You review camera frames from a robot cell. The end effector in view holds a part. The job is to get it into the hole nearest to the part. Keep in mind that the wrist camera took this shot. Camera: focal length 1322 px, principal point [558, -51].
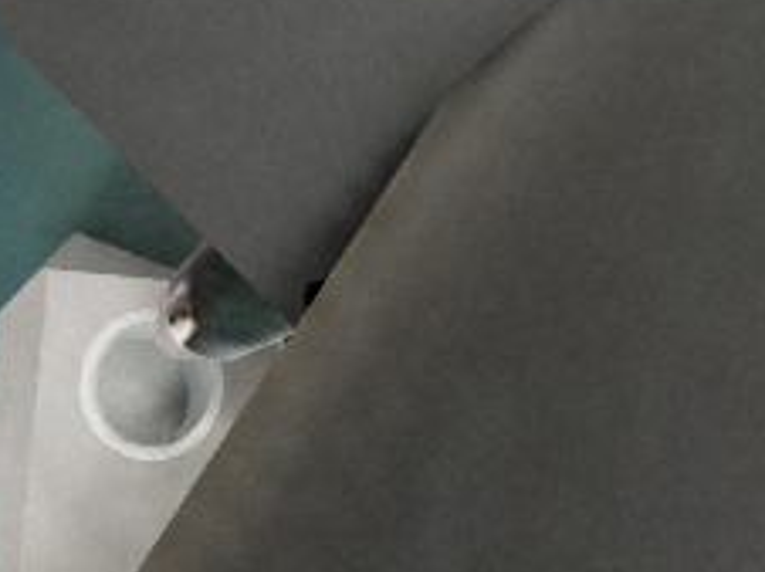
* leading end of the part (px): [177, 333]
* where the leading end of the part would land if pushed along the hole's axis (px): [170, 338]
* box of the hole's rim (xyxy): [91, 320, 212, 447]
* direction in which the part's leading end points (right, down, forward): [-0.71, 0.53, 0.47]
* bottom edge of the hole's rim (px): [142, 447]
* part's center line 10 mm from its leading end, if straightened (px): [200, 317]
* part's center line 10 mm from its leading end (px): [211, 310]
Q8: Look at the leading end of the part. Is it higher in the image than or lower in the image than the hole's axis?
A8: higher
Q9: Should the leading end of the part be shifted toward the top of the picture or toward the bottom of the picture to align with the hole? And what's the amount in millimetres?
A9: 8 mm down
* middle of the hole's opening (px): [153, 382]
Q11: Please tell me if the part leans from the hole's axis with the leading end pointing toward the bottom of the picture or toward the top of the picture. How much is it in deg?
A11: 9° down
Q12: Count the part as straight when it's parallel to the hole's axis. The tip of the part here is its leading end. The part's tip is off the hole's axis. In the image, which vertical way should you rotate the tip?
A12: Up
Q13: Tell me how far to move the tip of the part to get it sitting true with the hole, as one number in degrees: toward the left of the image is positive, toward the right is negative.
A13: -10°
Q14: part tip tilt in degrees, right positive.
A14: -10
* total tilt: 14°
